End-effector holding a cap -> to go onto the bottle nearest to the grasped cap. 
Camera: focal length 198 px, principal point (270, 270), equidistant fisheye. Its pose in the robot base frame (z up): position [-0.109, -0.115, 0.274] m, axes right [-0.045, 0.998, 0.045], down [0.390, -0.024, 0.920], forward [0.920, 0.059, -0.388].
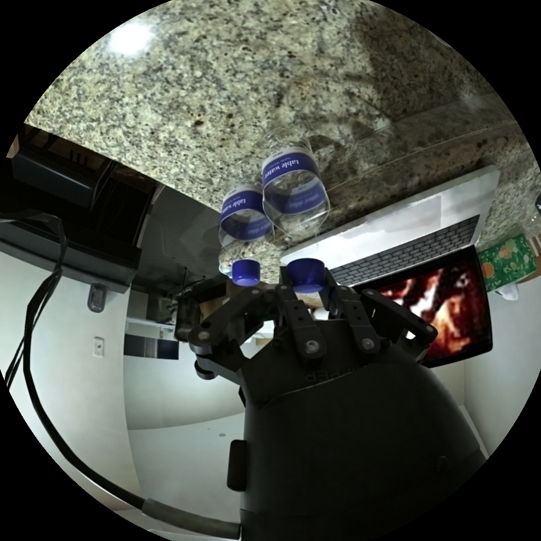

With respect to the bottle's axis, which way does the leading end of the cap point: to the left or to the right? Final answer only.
Right
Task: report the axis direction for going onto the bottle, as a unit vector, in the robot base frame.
[0.00, 0.00, -1.00]
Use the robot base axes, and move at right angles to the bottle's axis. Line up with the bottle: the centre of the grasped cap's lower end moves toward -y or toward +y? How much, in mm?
0.5 mm -y
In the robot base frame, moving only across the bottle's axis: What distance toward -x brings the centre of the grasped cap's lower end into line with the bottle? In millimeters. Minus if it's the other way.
2.0
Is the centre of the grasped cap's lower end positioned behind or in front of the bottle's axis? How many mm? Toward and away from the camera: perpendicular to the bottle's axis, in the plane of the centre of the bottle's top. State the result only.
2.1 mm behind
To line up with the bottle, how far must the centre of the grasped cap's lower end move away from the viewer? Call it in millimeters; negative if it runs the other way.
-2.1
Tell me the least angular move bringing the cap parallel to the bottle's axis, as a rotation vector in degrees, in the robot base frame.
[-4, 0, 0]
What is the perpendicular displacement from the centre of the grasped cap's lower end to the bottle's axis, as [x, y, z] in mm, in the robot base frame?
[-2.0, -0.5, 0.0]
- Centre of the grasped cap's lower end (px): (305, 266)
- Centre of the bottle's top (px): (303, 249)
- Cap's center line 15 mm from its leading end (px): (306, 283)
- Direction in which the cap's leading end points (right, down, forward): [0.03, -0.92, 0.38]
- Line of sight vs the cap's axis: 66°
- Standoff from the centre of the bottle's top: 14.2 mm
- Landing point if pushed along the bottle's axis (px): (303, 250)
